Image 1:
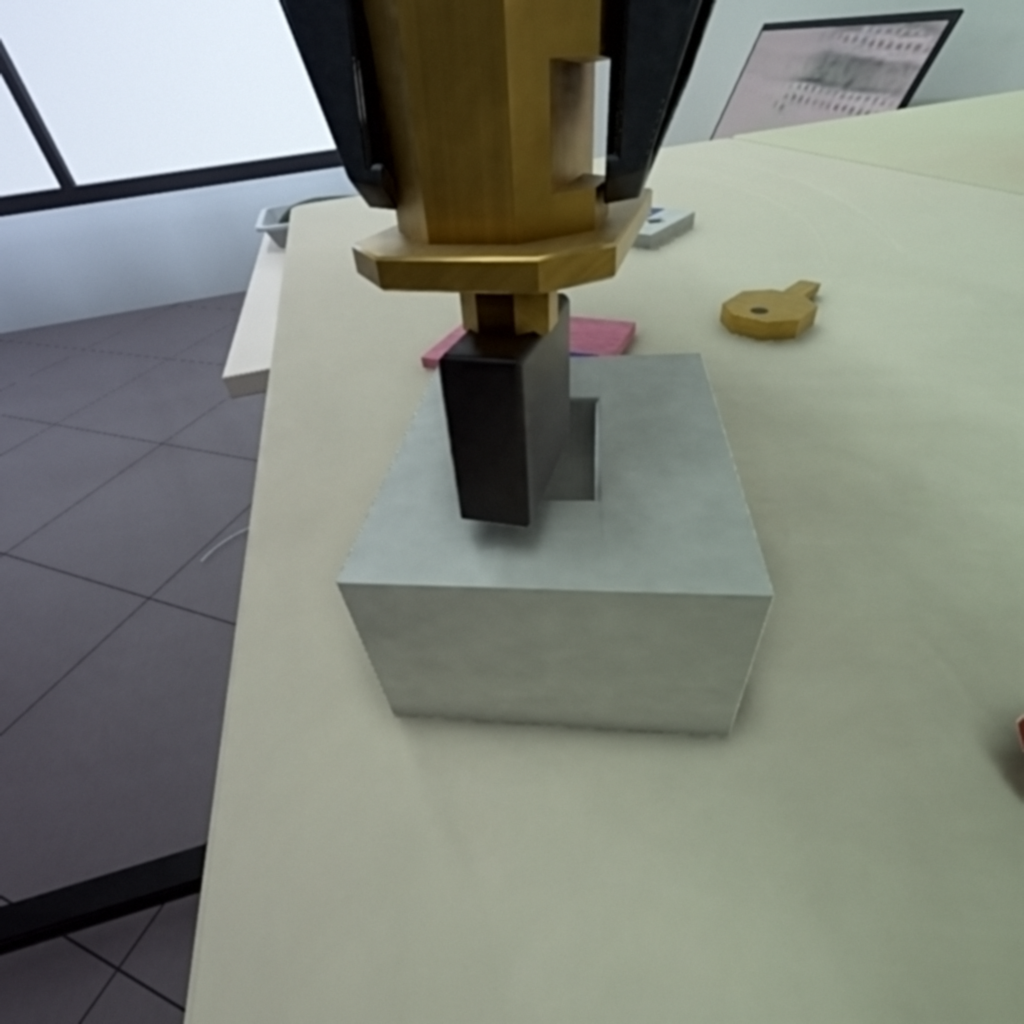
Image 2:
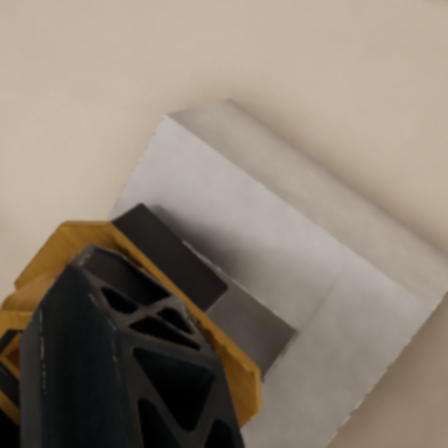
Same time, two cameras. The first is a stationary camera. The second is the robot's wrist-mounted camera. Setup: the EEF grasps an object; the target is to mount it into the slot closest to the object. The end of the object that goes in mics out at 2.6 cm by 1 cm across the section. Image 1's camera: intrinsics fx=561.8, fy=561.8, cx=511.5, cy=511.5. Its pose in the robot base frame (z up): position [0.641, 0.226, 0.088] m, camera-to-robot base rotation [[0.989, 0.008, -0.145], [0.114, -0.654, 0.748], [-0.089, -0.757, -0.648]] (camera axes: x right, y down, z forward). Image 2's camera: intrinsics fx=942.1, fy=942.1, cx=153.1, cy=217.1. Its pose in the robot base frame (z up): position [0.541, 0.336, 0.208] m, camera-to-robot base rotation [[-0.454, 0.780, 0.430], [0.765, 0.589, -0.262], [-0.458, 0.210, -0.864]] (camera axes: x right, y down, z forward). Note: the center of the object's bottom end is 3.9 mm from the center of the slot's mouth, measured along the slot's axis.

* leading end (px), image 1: [519, 475]
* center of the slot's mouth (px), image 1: [557, 442]
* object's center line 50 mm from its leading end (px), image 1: [493, 35]
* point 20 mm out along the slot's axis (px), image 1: [552, 329]
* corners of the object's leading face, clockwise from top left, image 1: [512, 431], [570, 436], [529, 533], [456, 523]
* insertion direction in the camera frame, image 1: [0.09, 0.76, 0.65]
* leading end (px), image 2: [172, 258]
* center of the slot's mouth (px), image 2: [223, 311]
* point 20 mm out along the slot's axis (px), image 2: [182, 342]
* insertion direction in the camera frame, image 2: [0.46, -0.21, 0.86]
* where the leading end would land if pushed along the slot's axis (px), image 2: [180, 253]
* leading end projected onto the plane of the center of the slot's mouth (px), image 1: [521, 496]

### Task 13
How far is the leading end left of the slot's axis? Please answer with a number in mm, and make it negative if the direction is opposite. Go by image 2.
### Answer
10.0

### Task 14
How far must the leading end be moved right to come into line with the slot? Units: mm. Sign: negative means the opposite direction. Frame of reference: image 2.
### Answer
10.0

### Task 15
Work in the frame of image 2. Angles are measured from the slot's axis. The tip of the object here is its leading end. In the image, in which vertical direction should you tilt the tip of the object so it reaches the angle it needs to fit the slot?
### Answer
Down

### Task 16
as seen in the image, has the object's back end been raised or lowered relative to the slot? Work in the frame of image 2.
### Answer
it's been lowered.

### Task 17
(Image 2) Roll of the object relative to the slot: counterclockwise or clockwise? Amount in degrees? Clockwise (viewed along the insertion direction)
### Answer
clockwise, 10°

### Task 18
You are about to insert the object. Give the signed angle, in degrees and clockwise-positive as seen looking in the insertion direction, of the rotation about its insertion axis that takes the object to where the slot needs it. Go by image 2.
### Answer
-10°

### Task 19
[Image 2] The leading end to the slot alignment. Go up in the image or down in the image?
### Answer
down

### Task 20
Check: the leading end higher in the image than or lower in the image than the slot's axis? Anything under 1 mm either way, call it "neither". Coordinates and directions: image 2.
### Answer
higher

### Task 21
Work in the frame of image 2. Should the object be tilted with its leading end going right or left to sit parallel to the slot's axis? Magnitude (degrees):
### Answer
right, 3°

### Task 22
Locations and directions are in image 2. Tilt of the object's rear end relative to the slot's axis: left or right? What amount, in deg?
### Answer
right, 3°

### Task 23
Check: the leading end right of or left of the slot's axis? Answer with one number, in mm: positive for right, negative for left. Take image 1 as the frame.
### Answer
-6.3
